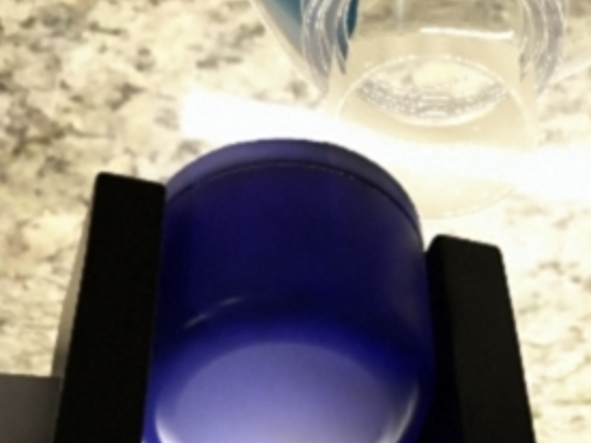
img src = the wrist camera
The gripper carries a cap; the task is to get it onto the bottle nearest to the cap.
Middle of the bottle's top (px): (431, 137)
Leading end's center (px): (282, 245)
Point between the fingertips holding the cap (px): (281, 273)
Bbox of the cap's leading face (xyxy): [141, 134, 422, 345]
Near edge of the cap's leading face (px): (288, 134)
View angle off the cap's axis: 43°
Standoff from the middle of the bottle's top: 14 mm
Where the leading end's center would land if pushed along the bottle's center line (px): (295, 160)
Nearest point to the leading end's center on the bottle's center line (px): (428, 221)
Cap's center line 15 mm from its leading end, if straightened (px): (265, 349)

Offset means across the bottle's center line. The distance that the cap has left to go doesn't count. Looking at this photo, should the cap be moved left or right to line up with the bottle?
It should be moved right.

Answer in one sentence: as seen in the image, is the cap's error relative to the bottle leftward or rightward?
Its error is leftward.

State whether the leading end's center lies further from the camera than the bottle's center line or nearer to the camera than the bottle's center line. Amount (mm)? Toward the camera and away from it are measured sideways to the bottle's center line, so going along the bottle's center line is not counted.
5 mm further

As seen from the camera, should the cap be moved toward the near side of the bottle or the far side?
near
